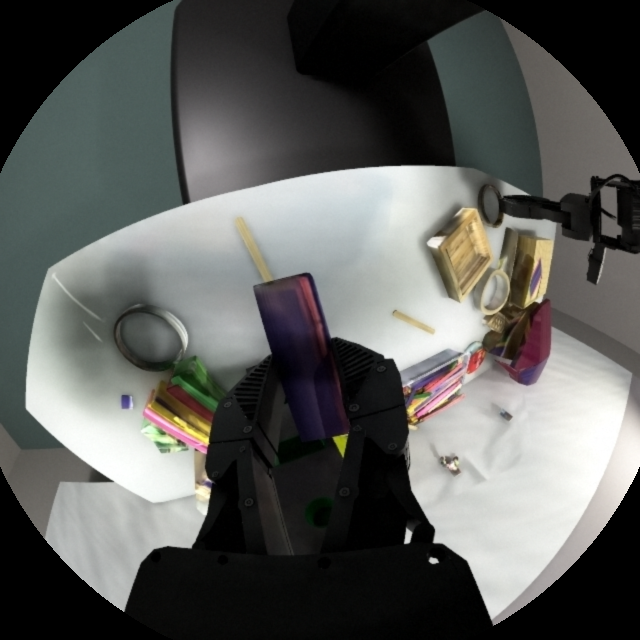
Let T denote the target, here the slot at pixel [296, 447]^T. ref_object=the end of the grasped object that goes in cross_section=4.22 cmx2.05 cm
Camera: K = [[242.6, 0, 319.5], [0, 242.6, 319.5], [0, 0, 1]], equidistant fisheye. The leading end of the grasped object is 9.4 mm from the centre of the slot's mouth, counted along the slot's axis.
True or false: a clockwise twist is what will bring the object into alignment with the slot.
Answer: False

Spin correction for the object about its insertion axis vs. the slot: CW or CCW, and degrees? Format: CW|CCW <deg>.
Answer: CCW 16

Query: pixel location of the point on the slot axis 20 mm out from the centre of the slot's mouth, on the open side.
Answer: (289, 433)

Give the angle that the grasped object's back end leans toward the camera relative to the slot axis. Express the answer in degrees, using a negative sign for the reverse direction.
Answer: -13

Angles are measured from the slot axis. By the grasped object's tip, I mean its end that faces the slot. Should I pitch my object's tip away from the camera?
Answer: Yes.

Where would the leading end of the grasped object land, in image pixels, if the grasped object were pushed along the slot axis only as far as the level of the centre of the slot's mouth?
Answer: (330, 437)

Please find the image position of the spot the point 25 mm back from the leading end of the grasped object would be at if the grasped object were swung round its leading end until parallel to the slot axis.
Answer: (322, 411)

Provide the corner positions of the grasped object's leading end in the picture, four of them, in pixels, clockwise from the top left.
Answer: (303, 428), (352, 418), (355, 433), (302, 443)

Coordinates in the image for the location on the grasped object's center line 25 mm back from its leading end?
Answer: (321, 407)

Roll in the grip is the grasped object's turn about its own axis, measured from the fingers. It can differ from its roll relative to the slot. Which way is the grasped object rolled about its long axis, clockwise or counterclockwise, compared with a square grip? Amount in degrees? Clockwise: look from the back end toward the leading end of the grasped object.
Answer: 0 degrees

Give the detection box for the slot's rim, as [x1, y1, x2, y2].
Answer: [270, 428, 325, 465]

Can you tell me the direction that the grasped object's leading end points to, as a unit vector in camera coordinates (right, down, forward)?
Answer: [0.24, 0.94, 0.24]

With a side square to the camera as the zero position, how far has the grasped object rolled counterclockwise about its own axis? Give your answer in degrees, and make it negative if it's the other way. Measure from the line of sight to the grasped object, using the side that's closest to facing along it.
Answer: -9

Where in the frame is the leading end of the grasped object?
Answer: (328, 431)

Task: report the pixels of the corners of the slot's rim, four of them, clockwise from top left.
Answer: (270, 446), (317, 428), (325, 447), (275, 465)
